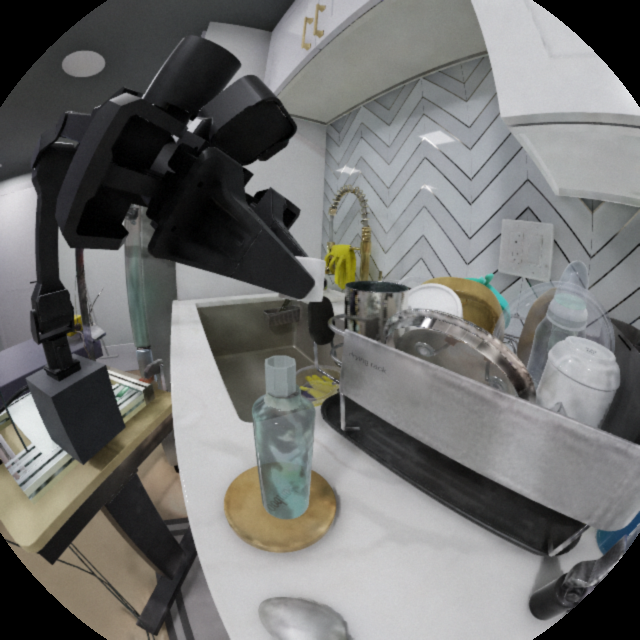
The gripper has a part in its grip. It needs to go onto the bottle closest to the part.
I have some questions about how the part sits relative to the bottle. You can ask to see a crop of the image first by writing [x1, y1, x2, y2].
[190, 230, 390, 430]
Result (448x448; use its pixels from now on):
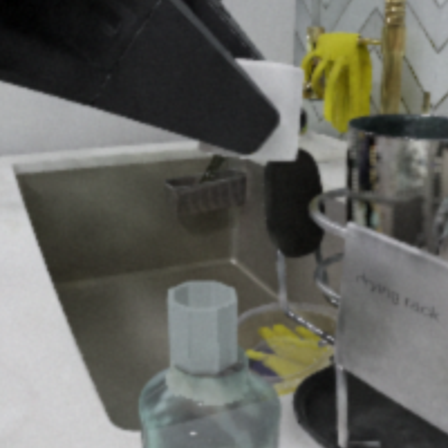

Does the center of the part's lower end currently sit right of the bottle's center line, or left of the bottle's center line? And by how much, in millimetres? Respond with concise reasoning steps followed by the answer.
Lower end at x=246, y=154, bottle at x=202, y=295
Gap along the axis ≈ 34.4 mm
Pushed straight on, it lands at x=244, y=290
Its miss has a component of 42.0 px right
Scale that way ≈ 4.04 px/mm
Offset = 42.0 / 4.04 = 10.4 mm
Answer: Right, 10.4 mm

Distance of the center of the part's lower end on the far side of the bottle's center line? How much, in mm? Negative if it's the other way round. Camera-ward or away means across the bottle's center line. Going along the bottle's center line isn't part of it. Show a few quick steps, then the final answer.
Lower end at x=246, y=154, bottle at x=202, y=295
Gap along the axis ≈ 34.4 mm
Pushed straight on, it lands at x=244, y=290
Its miss has a component of 5.2 px farther from the camera
Scale that way ≈ 1.72 px/mm
Offset = 5.2 / 1.72 = 3.0 mm
Answer: 3.0

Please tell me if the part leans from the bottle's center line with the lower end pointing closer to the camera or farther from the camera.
Closer
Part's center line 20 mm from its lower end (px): x=255, y=69
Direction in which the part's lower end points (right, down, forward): [-0.11, 0.98, 0.14]
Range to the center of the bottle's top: 14.6 cm
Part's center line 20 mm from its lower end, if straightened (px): x=249, y=68
